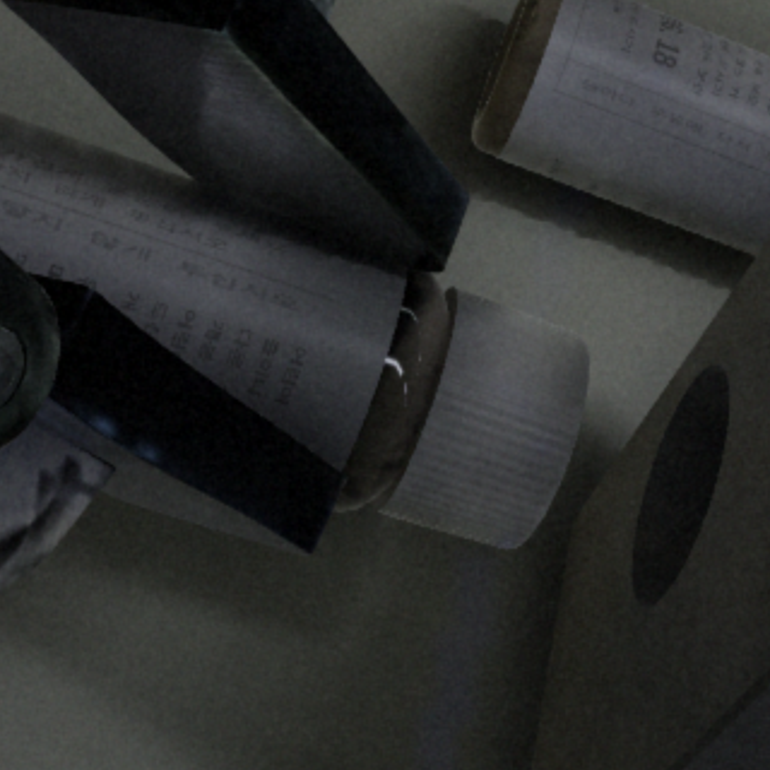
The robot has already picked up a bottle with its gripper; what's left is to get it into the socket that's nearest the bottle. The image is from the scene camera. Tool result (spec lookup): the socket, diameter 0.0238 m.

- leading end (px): (548, 442)
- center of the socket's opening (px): (678, 483)
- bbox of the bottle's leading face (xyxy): [505, 335, 593, 552]
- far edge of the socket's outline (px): (649, 474)
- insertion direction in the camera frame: [0.92, 0.33, 0.21]
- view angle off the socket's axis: 75°
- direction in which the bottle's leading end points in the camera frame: [0.90, 0.34, 0.27]
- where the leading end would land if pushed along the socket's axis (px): (678, 483)
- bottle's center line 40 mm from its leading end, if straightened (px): (124, 306)
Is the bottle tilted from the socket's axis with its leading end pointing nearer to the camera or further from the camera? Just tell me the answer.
further
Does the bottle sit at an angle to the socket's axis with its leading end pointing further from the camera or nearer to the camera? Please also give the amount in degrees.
further, 4°
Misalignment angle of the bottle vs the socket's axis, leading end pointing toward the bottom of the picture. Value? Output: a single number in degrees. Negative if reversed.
0
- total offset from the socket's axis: 0.1 mm
